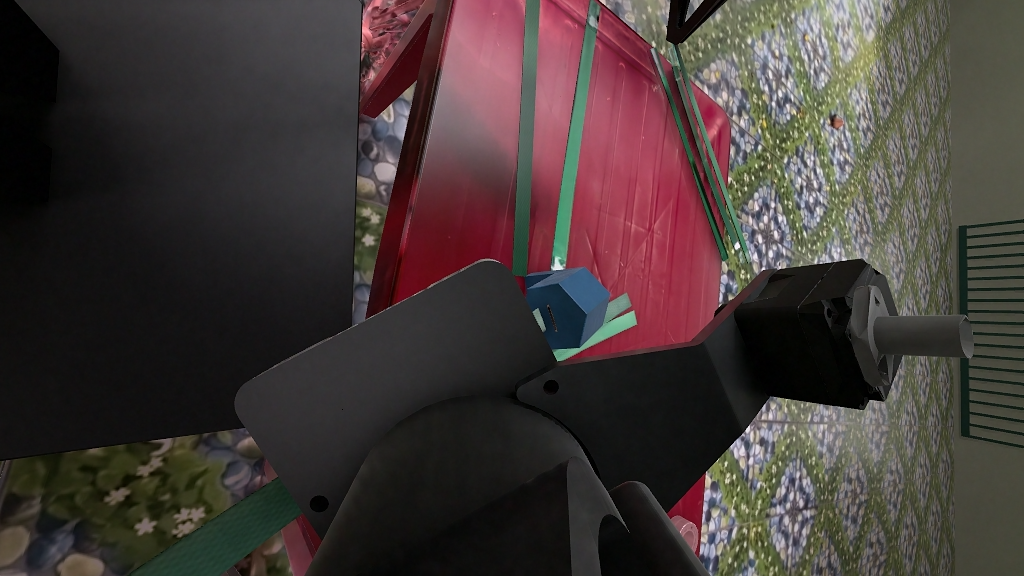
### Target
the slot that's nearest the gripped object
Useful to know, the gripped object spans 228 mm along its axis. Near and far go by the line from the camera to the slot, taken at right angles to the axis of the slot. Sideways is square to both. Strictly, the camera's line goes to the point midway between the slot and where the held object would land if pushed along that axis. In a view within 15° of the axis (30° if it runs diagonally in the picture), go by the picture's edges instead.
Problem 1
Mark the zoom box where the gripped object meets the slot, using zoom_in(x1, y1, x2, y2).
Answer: zoom_in(500, 280, 600, 380)
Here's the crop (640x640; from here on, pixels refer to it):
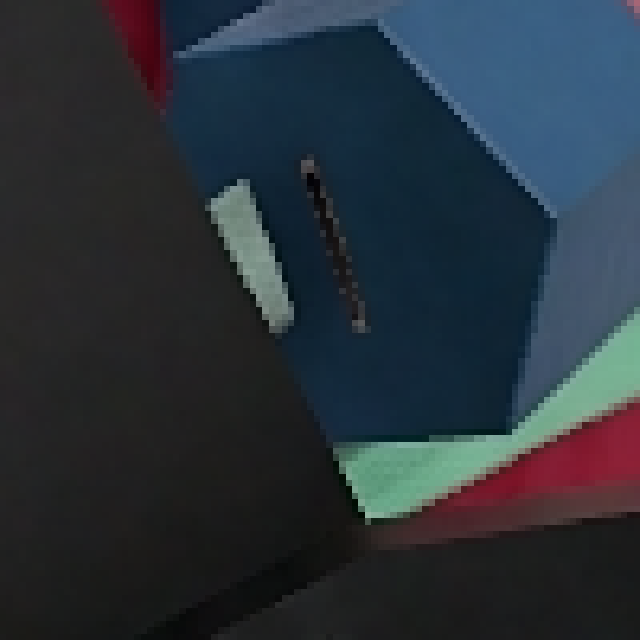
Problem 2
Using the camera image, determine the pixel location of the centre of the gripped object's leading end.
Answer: (271, 248)
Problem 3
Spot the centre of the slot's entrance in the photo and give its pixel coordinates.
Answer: (335, 244)
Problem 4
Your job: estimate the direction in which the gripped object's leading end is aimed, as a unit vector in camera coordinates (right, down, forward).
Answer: [0.59, -0.30, 0.75]
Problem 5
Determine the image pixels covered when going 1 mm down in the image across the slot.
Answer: 9.4
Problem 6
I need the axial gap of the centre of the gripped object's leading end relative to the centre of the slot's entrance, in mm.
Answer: 11
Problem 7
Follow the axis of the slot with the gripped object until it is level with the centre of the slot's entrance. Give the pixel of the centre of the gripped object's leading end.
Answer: (322, 211)
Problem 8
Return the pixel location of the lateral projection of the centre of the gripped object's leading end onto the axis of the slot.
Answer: (284, 282)
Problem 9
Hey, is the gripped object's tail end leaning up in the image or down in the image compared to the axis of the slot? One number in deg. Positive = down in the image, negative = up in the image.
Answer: -0.7
